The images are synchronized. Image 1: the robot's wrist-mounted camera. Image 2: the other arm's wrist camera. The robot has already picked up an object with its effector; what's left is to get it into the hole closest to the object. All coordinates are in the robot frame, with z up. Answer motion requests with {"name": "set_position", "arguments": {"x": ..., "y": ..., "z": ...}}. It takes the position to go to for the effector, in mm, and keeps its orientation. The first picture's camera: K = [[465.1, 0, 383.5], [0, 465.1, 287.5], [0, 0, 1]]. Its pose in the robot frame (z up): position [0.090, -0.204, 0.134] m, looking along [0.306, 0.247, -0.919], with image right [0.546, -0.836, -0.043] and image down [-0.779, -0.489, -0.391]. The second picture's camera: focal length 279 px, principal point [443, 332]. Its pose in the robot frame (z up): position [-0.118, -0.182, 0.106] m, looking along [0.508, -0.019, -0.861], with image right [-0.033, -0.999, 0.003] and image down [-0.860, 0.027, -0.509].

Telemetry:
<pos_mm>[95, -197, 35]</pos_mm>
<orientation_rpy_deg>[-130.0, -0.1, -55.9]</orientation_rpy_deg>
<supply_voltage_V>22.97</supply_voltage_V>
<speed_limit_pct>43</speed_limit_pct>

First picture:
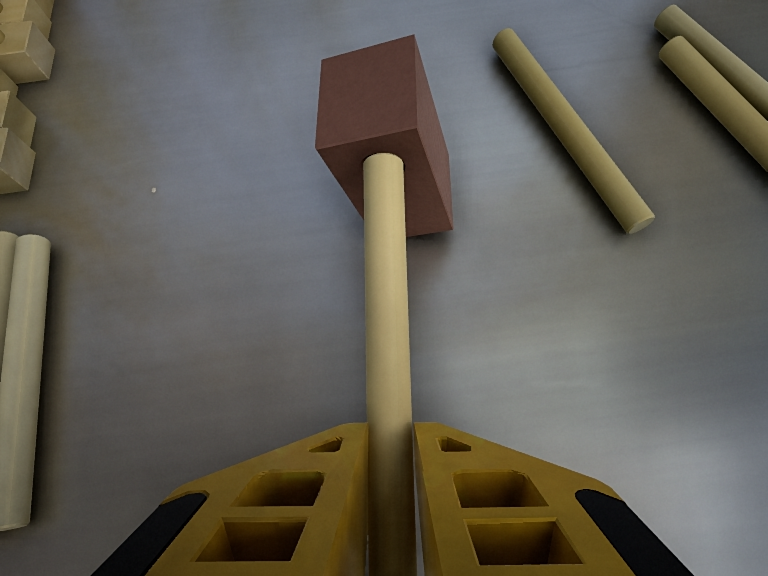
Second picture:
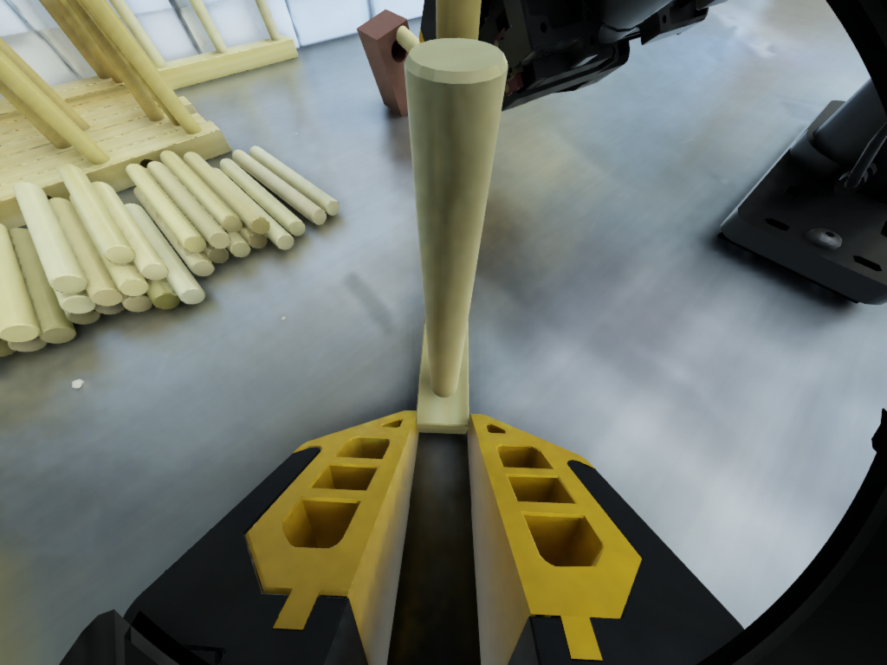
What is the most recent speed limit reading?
43%
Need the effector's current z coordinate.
35 mm
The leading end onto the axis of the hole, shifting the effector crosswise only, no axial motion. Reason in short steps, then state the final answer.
Now at [95, -197, 35]
Move by [0, 1, -9]
x: 95 + 0 = 95
y: -197 + 1 = -196
z: 35 - 9 = 26
Final answer: {"name": "set_position", "arguments": {"x": 95, "y": -196, "z": 26}}
